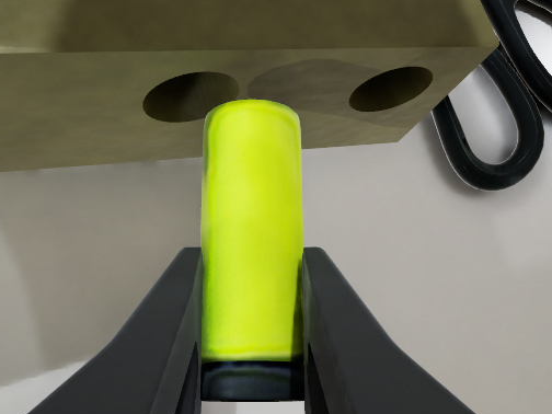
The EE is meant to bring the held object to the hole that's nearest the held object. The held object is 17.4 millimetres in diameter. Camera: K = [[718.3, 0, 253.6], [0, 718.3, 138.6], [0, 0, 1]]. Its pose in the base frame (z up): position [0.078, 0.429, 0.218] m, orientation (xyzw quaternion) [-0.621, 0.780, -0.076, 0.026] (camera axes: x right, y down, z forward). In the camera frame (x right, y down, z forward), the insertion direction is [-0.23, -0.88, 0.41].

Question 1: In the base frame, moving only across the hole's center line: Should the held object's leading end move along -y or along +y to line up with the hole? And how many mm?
+y, 10 mm
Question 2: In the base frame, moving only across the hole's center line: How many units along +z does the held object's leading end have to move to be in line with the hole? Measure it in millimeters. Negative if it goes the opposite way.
-4
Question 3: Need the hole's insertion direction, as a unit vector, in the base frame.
[0.96, 0.00, -0.28]
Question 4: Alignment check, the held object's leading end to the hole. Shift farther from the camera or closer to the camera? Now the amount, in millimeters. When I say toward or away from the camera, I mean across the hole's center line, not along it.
farther, 4 mm
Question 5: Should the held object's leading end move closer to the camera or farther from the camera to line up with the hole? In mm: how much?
farther, 4 mm
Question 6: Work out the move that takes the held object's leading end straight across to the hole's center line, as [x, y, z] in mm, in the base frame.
[-1.3, 9.8, -4.4]
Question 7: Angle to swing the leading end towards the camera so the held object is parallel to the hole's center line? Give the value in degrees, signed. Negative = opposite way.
-2.8
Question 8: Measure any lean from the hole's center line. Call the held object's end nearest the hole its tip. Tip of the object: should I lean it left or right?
Left.
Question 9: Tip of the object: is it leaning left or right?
Right.
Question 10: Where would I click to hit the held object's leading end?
(252, 116)
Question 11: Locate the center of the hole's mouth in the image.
(191, 98)
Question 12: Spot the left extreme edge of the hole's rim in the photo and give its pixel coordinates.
(143, 110)
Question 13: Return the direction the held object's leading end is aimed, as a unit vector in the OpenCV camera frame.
[0.00, -0.93, 0.36]
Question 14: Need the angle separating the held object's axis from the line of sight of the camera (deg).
67.0°
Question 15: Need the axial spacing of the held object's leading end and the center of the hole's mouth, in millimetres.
9 mm
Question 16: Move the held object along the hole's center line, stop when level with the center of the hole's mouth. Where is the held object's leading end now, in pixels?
(241, 75)
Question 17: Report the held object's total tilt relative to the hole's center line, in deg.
14.0°
